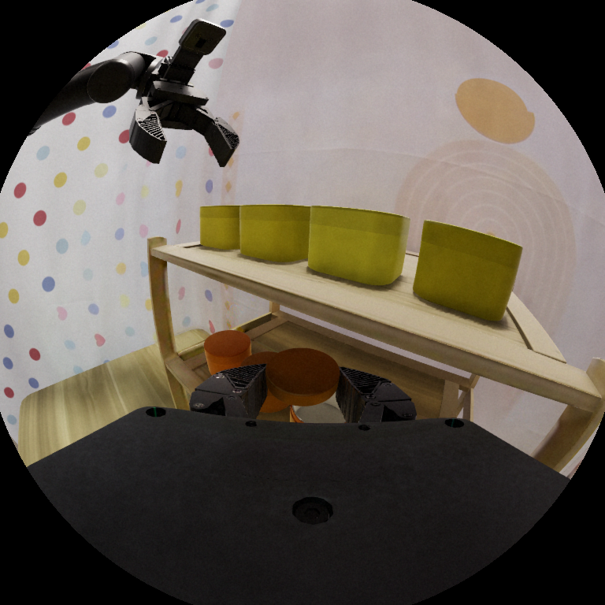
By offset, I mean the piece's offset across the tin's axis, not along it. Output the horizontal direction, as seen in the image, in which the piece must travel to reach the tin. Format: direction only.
right

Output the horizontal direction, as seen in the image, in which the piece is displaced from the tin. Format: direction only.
left

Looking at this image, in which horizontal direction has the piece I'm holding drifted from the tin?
To the left.
